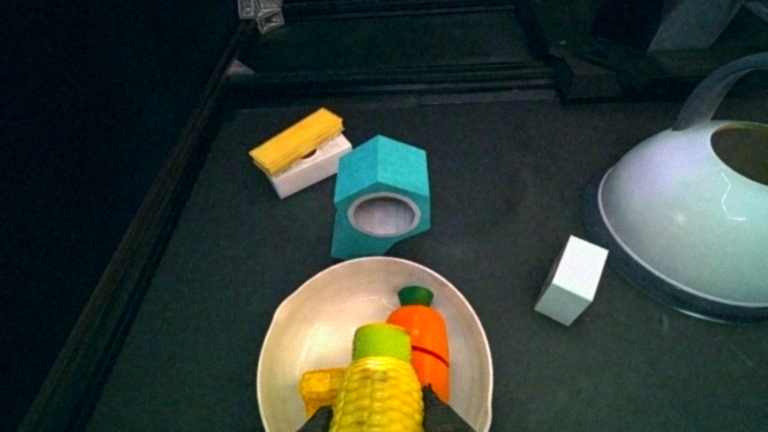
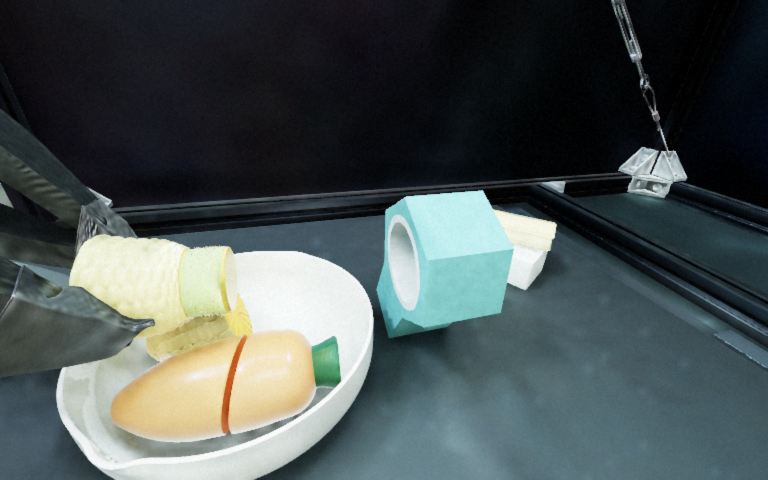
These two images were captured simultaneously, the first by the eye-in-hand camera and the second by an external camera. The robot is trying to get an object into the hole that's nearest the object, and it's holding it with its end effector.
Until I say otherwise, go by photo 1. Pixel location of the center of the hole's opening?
[384, 216]
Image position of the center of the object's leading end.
[382, 333]
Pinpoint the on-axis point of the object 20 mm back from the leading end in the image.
[380, 381]
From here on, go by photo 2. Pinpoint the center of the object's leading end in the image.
[232, 279]
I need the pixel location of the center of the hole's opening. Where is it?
[401, 262]
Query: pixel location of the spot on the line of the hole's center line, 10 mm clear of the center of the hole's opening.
[379, 265]
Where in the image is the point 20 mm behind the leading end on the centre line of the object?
[172, 284]
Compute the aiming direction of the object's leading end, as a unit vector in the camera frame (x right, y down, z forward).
[0.96, -0.07, 0.26]
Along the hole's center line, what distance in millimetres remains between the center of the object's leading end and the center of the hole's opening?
67.6 mm
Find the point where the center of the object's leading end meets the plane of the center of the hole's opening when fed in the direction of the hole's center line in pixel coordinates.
[401, 257]
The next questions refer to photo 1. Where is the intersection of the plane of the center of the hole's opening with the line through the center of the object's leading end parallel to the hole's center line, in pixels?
[383, 213]
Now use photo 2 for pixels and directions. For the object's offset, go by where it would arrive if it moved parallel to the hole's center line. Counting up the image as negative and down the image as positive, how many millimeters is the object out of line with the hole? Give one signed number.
-2.2 mm
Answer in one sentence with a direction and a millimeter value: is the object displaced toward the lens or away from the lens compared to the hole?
It is displaced 1.2 mm toward the lens.
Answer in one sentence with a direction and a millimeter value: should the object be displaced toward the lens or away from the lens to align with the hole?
It should be displaced 1.2 mm away from the lens.
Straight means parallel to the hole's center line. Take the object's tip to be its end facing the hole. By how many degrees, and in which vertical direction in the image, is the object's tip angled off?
2° down
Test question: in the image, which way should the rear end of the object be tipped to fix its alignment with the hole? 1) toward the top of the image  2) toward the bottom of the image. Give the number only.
2
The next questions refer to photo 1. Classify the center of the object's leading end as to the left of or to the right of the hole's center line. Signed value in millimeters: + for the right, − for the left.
-0.4
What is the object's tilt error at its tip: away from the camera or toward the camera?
The tip is off by 2° away from the camera.
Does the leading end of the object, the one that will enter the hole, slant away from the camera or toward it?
away
